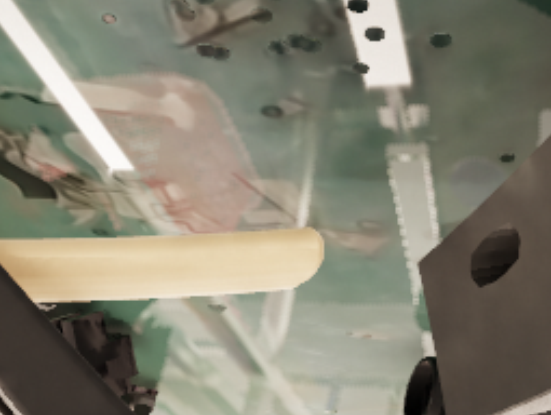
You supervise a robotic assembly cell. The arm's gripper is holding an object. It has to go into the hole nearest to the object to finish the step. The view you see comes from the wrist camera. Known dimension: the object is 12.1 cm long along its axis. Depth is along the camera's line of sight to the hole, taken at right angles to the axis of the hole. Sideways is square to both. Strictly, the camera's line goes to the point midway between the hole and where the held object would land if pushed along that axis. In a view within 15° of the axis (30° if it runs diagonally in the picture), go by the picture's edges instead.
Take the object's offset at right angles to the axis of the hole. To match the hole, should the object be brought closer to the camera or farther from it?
Closer
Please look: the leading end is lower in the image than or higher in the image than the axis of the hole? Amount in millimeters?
higher, 3.3 mm
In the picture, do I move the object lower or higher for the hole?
Move it lower in the picture.
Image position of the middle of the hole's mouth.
(494, 256)
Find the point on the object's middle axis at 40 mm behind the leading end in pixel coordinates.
(30, 271)
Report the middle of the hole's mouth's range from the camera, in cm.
13.5 cm
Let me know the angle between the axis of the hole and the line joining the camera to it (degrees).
57.9°
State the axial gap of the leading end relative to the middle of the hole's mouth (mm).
29.5 mm
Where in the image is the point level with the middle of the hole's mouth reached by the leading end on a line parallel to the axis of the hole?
(484, 235)
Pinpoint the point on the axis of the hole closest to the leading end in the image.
(317, 281)
